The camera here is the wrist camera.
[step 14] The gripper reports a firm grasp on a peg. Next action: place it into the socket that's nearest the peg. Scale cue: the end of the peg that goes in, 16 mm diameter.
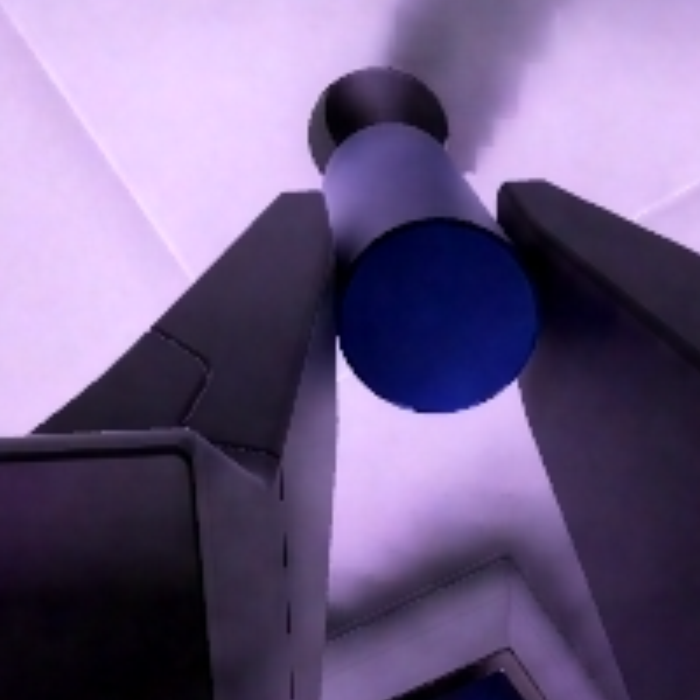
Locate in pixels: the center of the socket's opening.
[377, 136]
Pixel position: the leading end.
[389, 189]
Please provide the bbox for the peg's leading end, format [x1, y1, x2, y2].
[321, 122, 457, 254]
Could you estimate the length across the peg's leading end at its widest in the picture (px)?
136
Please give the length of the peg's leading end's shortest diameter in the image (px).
131
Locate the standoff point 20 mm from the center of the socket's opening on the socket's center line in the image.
[358, 181]
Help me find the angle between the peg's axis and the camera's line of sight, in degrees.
12
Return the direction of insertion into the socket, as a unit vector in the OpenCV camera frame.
[0.20, -0.24, 0.95]
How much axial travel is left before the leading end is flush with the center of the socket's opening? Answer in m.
Hard to tell from nearly end-on: about 0.0000 to 0.0090 m. A side view would help.
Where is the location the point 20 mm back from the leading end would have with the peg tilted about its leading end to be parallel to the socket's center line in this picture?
[371, 243]
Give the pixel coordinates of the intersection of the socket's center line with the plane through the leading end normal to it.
[374, 143]
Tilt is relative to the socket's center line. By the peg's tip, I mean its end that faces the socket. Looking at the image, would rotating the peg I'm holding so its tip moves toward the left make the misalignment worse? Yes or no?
Yes
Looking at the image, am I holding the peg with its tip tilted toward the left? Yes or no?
Yes
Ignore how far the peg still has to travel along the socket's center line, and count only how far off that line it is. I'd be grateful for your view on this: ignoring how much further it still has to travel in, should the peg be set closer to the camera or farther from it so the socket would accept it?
closer
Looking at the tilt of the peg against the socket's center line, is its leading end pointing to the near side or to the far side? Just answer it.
far side
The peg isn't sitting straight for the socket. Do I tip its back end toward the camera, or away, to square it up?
Away
